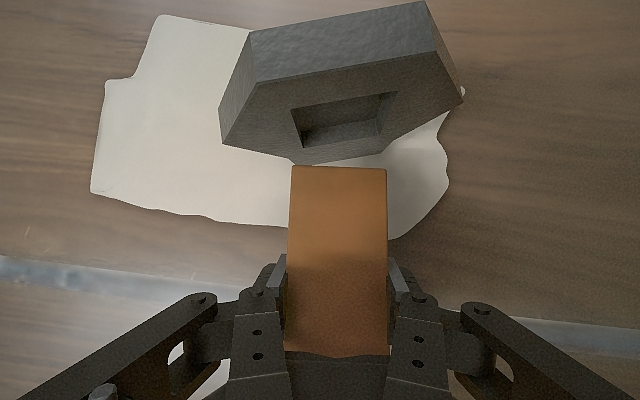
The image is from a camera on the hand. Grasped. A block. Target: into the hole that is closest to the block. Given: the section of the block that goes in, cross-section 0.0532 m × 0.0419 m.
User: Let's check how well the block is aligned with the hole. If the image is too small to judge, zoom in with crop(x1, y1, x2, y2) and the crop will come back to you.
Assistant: crop(160, 0, 520, 360)
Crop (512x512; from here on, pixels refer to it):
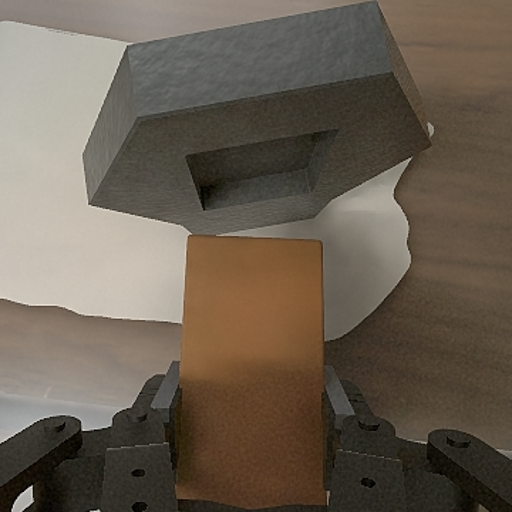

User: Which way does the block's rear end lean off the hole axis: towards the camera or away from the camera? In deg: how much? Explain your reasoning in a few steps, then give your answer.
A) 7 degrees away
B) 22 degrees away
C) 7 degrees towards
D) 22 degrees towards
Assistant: If it were straight, the block would be seen about 80° from end-on
It's seen about 73° from end-on
Its rear end leans 80 - 73 = 7° towards the camera, so its leading end points away from the camera
Answer: C

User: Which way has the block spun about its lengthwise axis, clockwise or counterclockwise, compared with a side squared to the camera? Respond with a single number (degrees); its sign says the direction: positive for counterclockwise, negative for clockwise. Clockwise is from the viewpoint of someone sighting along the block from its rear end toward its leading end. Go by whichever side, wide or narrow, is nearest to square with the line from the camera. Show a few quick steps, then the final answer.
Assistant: Across its leading end, its midline runs from x=196, y=257 to x=311, y=262
Square to the camera, that would run from x=196, y=257 to x=311, y=262
So it's rolled about 0°
Answer: 0

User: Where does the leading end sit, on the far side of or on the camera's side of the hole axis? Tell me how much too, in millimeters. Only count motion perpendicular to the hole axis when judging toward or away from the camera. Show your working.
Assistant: Leading end at x=253, y=259, hole at x=259, y=177
Gap along the axis ≈ 25.2 mm
Pushed straight in, it lands at x=242, y=193
Its miss has a component of 13.0 px away from the camera
Scale that way ≈ 0.94 px/mm
Offset = 13.0 / 0.94 = 13.8 mm
Answer: far side, 13.8 mm

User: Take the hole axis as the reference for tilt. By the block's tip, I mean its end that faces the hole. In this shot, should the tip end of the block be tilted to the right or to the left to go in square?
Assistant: It should be tilted to the left.

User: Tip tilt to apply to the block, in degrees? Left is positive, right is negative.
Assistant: +12°
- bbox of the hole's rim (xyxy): [184, 128, 339, 211]
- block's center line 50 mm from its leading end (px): x=246, y=402
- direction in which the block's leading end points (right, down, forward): [0.06, -0.97, 0.24]
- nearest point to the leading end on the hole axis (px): x=272, y=249
